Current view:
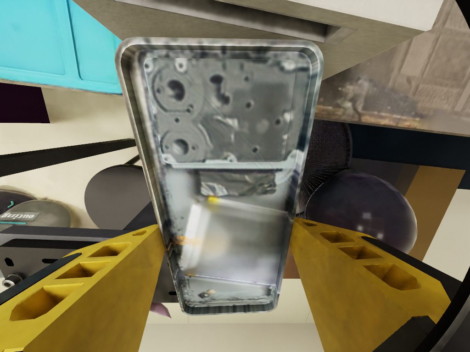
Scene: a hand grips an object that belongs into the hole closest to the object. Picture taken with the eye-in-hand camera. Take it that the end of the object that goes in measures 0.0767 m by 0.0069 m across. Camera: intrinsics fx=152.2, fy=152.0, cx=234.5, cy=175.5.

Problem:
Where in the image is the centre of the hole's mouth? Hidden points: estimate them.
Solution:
[225, 13]
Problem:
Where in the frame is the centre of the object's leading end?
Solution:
[222, 42]
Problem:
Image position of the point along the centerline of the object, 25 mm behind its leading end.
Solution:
[224, 115]
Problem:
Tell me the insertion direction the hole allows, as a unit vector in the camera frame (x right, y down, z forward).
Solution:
[0.13, -0.94, -0.31]
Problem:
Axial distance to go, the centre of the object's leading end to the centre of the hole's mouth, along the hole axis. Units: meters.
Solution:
0.0084 m
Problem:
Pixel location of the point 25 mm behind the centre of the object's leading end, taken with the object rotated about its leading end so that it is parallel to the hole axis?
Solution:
[216, 114]
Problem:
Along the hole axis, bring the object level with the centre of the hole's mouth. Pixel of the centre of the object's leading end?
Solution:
[225, 13]
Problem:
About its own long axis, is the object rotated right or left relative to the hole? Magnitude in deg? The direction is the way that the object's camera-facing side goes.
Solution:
0°
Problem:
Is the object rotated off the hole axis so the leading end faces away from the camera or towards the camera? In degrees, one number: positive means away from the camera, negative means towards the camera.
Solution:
-5
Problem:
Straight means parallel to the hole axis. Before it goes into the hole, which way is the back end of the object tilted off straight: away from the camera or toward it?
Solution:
The back end is tilted 5° away from the camera.
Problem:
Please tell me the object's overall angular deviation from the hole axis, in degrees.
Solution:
10
